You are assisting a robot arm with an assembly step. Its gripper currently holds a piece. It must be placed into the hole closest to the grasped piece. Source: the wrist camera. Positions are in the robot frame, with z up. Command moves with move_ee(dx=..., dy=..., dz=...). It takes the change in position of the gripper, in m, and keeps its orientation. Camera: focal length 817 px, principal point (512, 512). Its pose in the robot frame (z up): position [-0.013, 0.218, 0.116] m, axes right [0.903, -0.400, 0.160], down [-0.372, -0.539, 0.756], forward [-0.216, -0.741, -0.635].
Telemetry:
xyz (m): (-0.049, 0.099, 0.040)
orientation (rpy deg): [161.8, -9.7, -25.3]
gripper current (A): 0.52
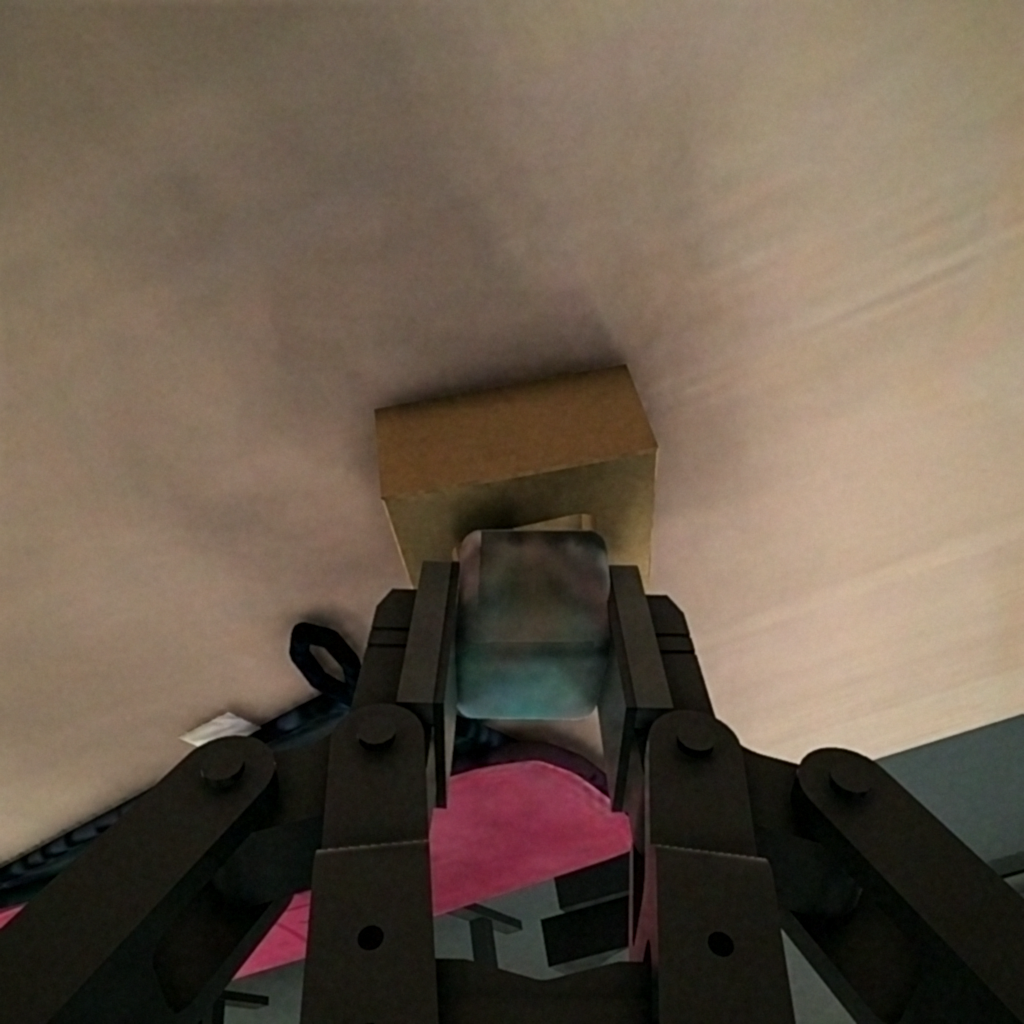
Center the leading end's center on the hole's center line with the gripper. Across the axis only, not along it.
move_ee(dx=-0.003, dy=-0.007, dz=0.000)
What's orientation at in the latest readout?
[161.8, -9.7, -25.3]
